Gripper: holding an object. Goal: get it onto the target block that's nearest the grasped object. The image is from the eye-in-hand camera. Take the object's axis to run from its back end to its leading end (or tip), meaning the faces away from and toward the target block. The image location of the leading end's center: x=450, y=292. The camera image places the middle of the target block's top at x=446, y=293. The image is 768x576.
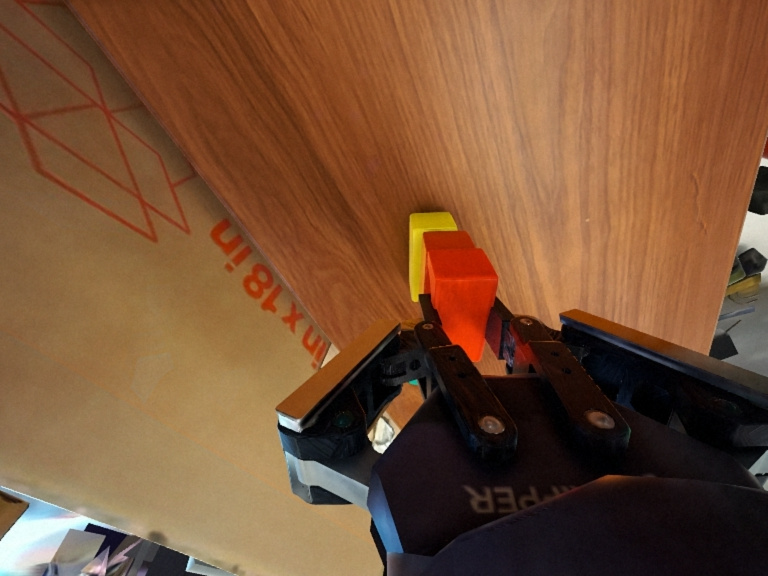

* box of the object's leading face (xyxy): [424, 246, 482, 328]
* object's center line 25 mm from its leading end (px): x=458, y=320
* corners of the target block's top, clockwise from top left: x=425, y=251, x=478, y=249, x=464, y=329, x=421, y=329
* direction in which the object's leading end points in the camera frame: [0.00, -0.59, 0.81]
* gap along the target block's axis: 3.6 mm
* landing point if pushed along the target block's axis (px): x=449, y=288
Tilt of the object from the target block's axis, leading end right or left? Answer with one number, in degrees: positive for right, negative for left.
0
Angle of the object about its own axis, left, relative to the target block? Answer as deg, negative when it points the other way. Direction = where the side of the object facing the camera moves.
1
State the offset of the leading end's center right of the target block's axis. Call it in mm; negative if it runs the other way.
2.3
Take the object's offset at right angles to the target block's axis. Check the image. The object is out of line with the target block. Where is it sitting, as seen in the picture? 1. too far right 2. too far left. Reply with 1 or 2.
1
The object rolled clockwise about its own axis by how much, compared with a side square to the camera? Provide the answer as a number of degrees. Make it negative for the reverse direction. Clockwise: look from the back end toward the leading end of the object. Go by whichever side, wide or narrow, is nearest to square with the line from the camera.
17
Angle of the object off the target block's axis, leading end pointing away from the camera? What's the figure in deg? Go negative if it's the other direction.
-1
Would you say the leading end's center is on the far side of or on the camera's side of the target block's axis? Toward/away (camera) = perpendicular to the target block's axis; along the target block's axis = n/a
camera's side
